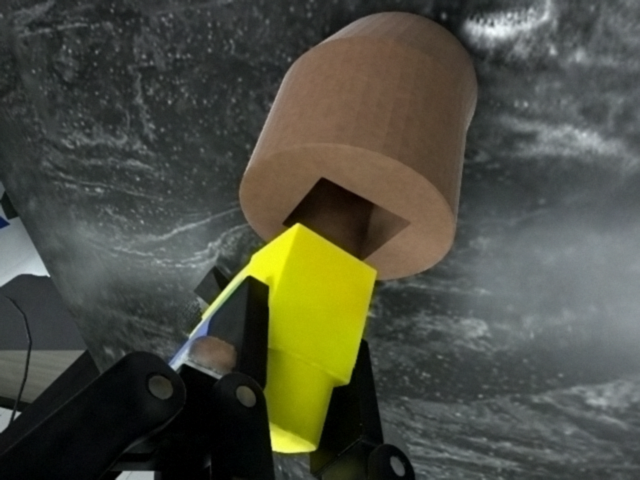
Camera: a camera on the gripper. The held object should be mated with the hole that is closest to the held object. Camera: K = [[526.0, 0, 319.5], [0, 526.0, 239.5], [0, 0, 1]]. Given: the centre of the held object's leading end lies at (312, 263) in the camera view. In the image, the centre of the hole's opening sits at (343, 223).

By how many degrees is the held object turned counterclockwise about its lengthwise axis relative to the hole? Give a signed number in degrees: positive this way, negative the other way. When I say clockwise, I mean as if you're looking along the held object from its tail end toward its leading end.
-8
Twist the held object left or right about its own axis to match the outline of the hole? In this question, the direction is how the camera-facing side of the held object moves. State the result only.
Left
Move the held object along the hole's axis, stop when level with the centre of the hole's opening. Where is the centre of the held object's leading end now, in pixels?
(321, 232)
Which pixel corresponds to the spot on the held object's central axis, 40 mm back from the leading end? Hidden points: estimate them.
(275, 378)
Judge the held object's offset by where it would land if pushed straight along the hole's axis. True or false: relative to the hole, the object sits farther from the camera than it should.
True
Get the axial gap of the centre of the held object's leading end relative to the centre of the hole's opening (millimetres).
12 mm
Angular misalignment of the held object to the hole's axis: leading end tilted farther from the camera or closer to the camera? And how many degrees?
0°
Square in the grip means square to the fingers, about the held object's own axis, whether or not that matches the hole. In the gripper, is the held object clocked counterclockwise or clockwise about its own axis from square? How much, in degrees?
Counterclockwise, 2°
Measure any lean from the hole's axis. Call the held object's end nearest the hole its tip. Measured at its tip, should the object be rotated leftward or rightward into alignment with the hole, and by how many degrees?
Leftward, 2°
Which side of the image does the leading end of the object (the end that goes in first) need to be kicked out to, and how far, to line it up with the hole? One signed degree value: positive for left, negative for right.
2°
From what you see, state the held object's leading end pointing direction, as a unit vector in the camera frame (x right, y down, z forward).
[0.26, -0.80, 0.54]
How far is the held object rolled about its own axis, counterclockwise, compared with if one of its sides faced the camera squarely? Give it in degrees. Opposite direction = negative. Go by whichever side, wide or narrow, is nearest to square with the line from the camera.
-24
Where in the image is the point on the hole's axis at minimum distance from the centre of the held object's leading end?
(335, 255)
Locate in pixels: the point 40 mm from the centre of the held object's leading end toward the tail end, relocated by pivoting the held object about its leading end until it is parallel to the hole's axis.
(279, 380)
